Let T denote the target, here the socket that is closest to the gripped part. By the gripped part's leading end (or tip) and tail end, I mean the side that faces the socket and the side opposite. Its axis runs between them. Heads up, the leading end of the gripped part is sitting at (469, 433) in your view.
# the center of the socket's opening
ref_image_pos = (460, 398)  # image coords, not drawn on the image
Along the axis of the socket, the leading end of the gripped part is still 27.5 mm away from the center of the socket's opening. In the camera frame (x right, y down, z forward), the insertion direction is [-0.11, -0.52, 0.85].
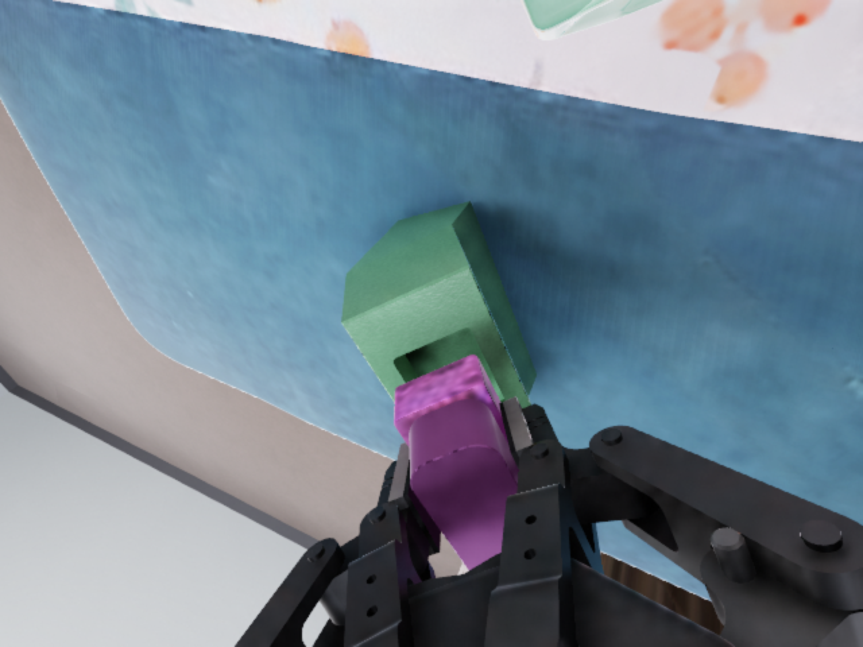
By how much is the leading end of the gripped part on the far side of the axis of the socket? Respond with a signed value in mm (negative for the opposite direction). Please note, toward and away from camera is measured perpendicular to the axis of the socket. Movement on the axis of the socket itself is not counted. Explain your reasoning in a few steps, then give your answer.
Leading end at (469, 433), socket at (460, 398)
Gap along the axis ≈ 27.5 mm
Pushed straight in, it lands at (457, 387)
Its miss has a component of 11.1 px towards the camera
Scale that way ≈ 1.76 px/mm
Offset = 11.1 / 1.76 = 6.3 mm
So: -6.3

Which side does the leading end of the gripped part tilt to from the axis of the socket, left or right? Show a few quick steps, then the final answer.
Leading end at (469, 433)
30 mm back along its center line: (480, 493)
If it were straight, that would be at (485, 498)
The difference has a component of 3.5 px left
At about 3.06 px/mm, that's 3.5 / 3.06 = 1.1 mm
Its tail end leans asin(1.1 / 30) = 2° that way, so its leading end points right
So: right

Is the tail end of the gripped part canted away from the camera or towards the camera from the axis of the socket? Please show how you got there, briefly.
If it were straight, the gripped part would be seen about 46° from end-on
It's seen about 41° from end-on
Its tail end leans 46 - 41 = 5° towards the camera, so its leading end points away from the camera
So: towards
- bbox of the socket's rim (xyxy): [391, 326, 520, 458]
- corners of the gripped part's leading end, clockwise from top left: (392, 388), (475, 352), (536, 472), (463, 500)
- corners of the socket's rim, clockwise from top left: (391, 360), (469, 326), (520, 431), (452, 458)
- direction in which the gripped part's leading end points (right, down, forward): [-0.05, -0.46, 0.89]
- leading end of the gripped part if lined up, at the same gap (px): (471, 444)
